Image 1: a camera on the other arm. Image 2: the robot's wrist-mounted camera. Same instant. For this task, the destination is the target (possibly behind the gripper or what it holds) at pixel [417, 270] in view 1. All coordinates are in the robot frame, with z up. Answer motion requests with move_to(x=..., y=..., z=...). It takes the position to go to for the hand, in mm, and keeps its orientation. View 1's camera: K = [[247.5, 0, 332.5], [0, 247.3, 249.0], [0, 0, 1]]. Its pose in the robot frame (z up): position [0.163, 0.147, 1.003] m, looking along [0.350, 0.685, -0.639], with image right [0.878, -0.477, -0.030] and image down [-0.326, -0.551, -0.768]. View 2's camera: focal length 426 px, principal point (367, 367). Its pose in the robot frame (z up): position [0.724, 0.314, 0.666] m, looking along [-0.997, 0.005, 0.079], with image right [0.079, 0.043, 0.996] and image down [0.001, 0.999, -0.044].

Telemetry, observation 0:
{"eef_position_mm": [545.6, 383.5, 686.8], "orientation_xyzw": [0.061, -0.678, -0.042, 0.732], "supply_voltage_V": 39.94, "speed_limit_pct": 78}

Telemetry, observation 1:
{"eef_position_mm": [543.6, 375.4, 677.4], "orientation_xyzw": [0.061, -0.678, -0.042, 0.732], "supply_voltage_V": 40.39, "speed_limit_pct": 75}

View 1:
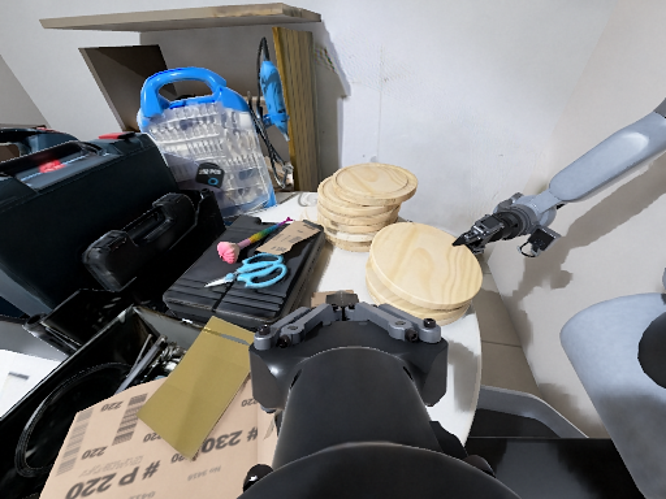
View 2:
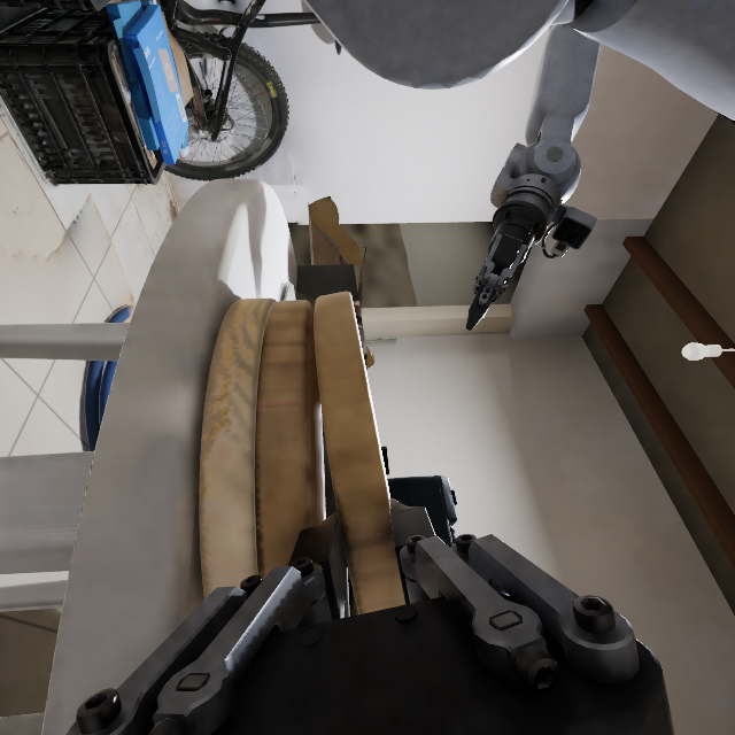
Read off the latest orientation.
[0.061, -0.678, -0.042, 0.732]

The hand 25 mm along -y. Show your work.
Now at [543.6, 375.4, 677.4]
Move by [0.0, -25.0, 0.0]
x: 543.6 + 0.0 = 543.6
y: 375.4 - 25.0 = 350.4
z: 677.4 + 0.0 = 677.4
Answer: move_to(x=543.6, y=350.4, z=677.4)
